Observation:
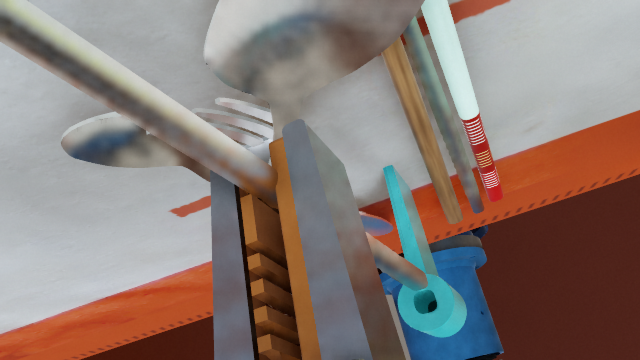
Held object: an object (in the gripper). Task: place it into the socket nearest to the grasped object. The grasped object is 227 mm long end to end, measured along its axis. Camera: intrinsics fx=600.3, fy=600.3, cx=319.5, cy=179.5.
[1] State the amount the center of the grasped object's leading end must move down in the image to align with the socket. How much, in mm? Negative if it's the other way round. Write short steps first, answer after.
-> Leading end at (419, 281), socket at (425, 301)
Gap along the axis ≈ 21.6 mm
Pushed straight in, it lands at (433, 291)
Its miss has a component of 9.8 px up in the image
Scale that way ≈ 3.15 px/mm
Offset = 9.8 / 3.15 = 3.1 mm
Answer: 3.1
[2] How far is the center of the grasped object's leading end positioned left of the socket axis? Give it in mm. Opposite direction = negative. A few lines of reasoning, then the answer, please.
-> Leading end at (419, 281), socket at (425, 301)
Gap along the axis ≈ 21.6 mm
Pushed straight in, it lands at (433, 291)
Its miss has a component of 8.3 px right
Scale that way ≈ 3.1 px/mm
Offset = 8.3 / 3.1 = 2.7 mm
Answer: -2.7
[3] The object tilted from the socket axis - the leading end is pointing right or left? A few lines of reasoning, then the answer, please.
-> Leading end at (419, 281)
50 mm back along its center line: (361, 244)
If it were straight, that would be at (371, 246)
The difference has a component of 9.7 px left
At about 4.45 px/mm, that's 9.7 / 4.45 = 2.2 mm
Its rear end leans asin(2.2 / 50) = 3° that way, so its leading end points right
Answer: Right
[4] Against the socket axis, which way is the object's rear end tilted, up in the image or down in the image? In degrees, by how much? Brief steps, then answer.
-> Leading end at (419, 281)
50 mm back along its center line: (361, 244)
If it were straight, that would be at (371, 246)
The difference has a component of 3.5 px up in the image
At about 4.53 px/mm, that's 3.5 / 4.53 = 0.8 mm
Its rear end leans asin(0.8 / 50) = 1° that way, so its leading end points down in the image
Answer: 1° up
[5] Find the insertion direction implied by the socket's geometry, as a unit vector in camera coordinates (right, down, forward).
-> [0.35, 0.30, 0.89]
